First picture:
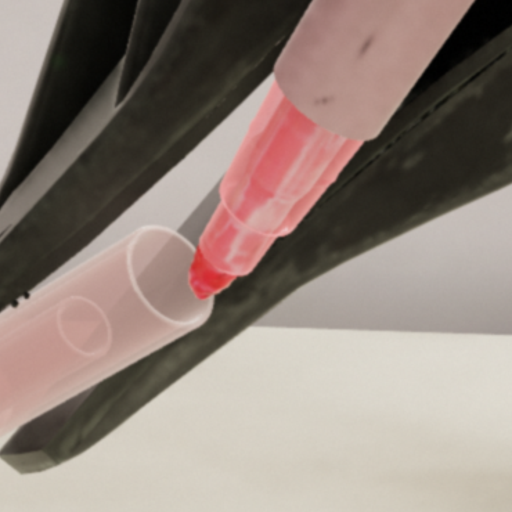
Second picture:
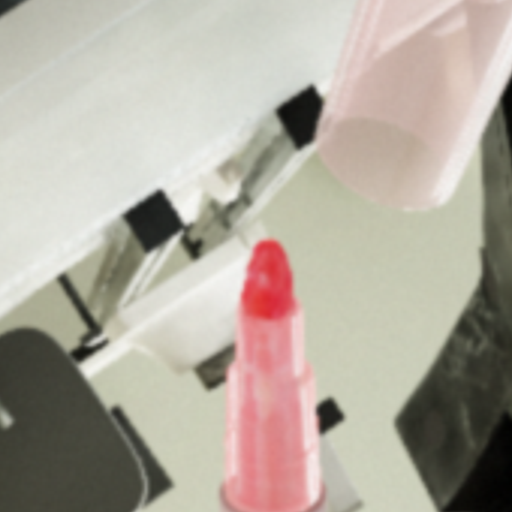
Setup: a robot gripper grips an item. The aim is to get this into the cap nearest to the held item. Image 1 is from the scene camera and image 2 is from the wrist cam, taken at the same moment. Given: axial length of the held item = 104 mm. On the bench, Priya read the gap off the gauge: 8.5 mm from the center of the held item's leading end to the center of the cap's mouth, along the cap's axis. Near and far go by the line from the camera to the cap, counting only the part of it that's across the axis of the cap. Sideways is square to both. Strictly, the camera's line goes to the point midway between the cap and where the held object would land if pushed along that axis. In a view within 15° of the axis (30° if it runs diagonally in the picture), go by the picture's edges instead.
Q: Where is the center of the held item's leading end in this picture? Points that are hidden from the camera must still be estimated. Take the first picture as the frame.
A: (196, 294)

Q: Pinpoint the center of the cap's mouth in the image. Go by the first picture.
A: (171, 276)

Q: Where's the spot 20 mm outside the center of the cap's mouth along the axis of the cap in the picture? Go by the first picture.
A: (298, 203)

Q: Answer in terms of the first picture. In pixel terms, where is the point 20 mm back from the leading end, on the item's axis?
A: (290, 149)

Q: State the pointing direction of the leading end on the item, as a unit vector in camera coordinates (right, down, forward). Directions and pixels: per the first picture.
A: [-0.55, 0.64, 0.54]

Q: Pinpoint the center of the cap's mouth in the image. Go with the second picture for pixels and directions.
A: (386, 159)

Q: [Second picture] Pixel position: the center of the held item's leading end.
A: (269, 239)

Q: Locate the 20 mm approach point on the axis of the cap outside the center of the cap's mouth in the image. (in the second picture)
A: (316, 336)

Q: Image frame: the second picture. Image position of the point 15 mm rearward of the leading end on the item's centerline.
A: (272, 393)

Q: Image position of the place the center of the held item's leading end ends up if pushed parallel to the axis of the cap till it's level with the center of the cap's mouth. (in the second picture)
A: (296, 154)

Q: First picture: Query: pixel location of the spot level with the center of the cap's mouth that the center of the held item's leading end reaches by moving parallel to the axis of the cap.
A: (143, 323)

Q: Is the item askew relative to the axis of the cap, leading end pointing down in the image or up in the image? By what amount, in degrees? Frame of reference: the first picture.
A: 22° down

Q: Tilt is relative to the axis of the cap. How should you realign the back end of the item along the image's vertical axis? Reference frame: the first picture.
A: Tilt it down

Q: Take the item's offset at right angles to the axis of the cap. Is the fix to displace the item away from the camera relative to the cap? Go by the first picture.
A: Yes

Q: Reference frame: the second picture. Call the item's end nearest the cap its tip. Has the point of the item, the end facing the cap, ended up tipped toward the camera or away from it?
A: Away from it
